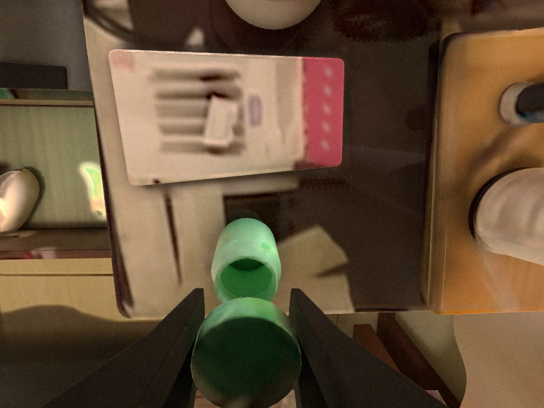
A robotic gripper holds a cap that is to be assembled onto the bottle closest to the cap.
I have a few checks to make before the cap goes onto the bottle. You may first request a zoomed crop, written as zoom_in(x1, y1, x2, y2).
zoom_in(130, 198, 340, 408)
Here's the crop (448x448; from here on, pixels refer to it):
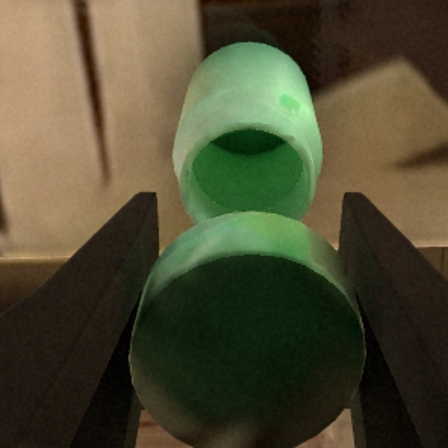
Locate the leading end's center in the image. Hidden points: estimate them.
(249, 306)
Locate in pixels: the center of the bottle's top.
(248, 186)
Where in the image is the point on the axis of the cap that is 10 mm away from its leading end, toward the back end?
(248, 355)
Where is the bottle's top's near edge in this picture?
(248, 121)
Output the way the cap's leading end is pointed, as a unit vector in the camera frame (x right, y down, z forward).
[-0.07, -0.22, 0.97]
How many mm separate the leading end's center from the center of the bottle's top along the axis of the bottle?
32 mm
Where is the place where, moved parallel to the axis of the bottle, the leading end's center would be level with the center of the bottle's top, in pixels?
(248, 197)
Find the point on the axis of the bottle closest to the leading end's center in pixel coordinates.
(247, 293)
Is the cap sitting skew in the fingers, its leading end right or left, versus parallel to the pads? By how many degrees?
0°
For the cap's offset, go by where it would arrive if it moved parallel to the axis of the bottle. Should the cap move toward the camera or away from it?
toward
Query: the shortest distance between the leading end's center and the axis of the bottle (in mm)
2 mm
